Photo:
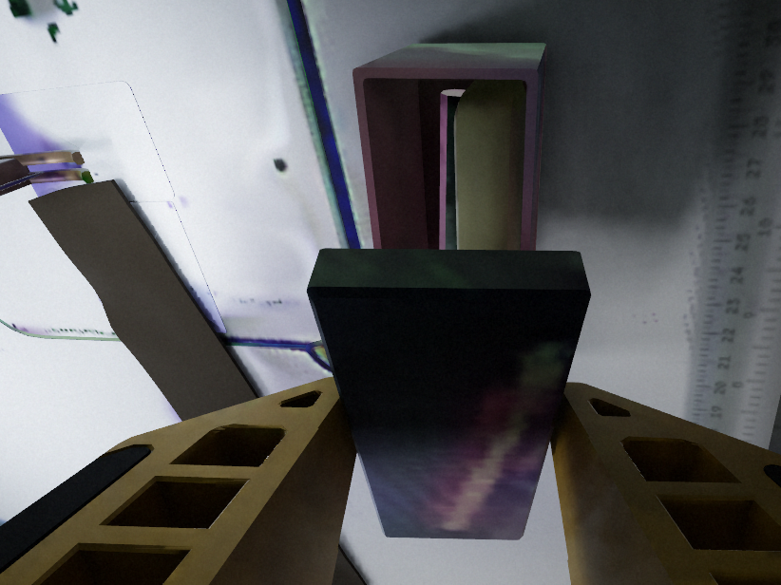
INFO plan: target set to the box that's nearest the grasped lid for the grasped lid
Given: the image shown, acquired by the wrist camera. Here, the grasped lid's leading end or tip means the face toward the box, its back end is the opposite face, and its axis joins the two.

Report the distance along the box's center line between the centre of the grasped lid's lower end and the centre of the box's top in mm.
15.6 mm
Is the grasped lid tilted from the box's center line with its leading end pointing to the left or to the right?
Left
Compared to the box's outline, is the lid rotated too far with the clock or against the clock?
with
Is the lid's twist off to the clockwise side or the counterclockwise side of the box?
clockwise
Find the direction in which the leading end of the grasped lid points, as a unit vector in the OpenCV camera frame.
[0.02, -0.65, 0.76]
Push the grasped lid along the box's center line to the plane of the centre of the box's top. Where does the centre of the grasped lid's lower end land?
[466, 365]
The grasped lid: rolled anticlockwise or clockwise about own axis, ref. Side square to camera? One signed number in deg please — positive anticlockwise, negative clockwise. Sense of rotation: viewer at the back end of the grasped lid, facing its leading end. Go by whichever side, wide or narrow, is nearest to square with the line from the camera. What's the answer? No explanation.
1
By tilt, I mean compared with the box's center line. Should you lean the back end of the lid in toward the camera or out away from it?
toward
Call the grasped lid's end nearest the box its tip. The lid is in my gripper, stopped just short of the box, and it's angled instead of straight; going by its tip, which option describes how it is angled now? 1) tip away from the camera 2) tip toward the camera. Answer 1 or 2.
2
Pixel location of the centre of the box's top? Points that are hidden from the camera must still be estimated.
[451, 294]
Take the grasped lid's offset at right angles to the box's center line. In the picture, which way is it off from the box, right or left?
right
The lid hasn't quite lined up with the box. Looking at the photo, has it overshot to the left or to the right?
It has overshot to the right.
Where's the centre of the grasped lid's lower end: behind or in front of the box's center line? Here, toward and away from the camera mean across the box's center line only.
Behind
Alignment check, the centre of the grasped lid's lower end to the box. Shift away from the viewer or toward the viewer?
Toward
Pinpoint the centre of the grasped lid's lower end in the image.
[452, 419]
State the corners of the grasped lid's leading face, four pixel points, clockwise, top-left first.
[317, 248], [582, 250], [520, 507], [386, 504]
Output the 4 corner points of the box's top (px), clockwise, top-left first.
[354, 71], [538, 72], [519, 451], [397, 430]
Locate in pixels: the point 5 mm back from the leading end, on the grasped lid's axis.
[451, 444]
